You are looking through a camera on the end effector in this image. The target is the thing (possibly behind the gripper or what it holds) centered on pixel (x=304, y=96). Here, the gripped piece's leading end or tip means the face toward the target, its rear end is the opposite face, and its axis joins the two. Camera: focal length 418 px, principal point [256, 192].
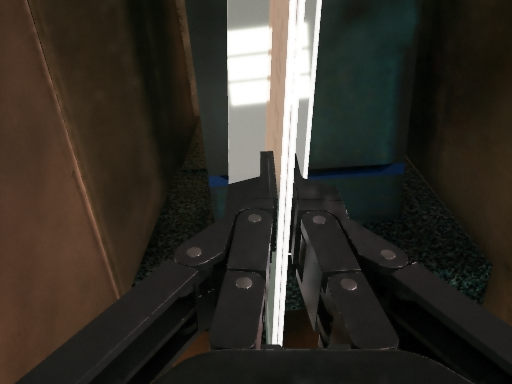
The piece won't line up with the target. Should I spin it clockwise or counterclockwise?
Spin it 5° counterclockwise.
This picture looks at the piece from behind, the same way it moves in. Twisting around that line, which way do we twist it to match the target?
Counterclockwise.
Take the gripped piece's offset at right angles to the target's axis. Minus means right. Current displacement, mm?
27.7 mm
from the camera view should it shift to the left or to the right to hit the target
to the right
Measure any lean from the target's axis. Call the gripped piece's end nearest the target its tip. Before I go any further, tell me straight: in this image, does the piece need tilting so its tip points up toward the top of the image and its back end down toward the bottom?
Yes
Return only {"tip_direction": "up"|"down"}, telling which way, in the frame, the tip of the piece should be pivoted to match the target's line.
{"tip_direction": "up"}
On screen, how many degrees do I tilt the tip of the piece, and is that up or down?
2°, up
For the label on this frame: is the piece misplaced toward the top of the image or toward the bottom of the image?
Top
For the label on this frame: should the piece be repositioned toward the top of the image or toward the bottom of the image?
Bottom
